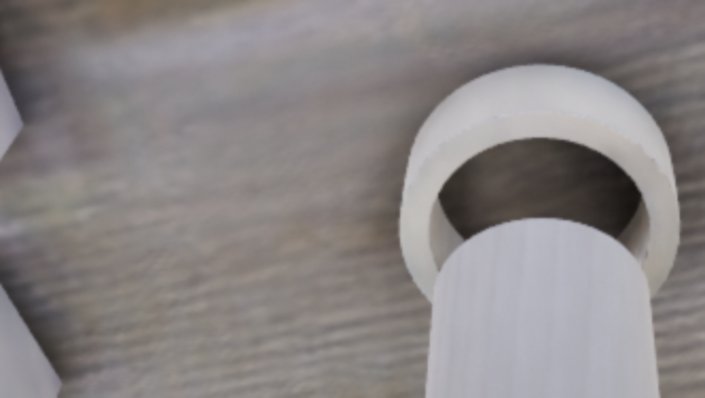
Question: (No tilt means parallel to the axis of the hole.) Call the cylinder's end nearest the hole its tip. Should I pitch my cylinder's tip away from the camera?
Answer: Yes.
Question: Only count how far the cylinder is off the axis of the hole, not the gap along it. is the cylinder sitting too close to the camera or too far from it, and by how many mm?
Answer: too far from the camera, 2.2 mm
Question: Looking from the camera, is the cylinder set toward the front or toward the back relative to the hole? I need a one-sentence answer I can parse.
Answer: It is set toward the back.
